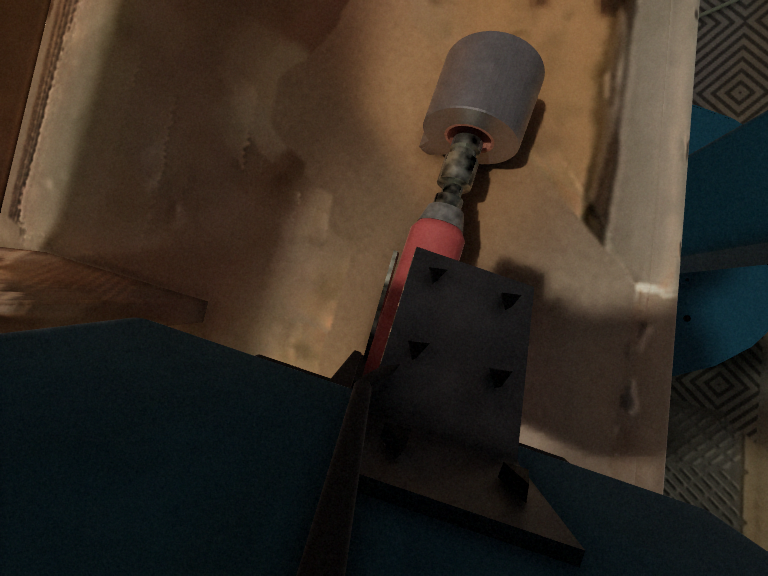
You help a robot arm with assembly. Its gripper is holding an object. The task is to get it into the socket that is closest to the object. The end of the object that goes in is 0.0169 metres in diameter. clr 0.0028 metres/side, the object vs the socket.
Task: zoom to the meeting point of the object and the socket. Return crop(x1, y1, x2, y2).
crop(360, 70, 530, 240)
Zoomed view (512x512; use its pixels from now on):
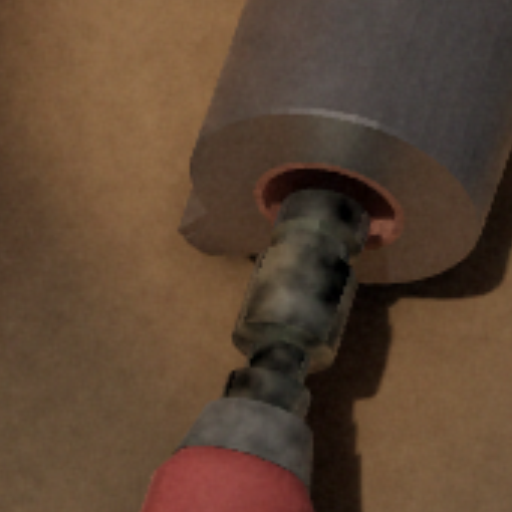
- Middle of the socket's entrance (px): [327, 210]
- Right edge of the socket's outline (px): [393, 229]
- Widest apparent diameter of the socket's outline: 136 px
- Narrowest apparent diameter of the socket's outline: 72 px
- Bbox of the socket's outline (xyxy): [263, 168, 395, 246]
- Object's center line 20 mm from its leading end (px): [289, 326]
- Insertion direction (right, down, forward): [0.33, -0.94, -0.03]
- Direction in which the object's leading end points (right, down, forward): [0.32, -0.95, 0.05]
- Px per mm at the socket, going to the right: 6.0
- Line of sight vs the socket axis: 62.1°
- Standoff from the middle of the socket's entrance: 2 mm
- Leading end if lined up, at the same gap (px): [323, 220]
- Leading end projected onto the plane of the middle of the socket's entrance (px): [329, 202]
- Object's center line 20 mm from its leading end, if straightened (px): [284, 329]

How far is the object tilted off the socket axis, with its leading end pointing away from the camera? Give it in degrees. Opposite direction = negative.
4.6

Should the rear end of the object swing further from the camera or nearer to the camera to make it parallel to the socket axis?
Further
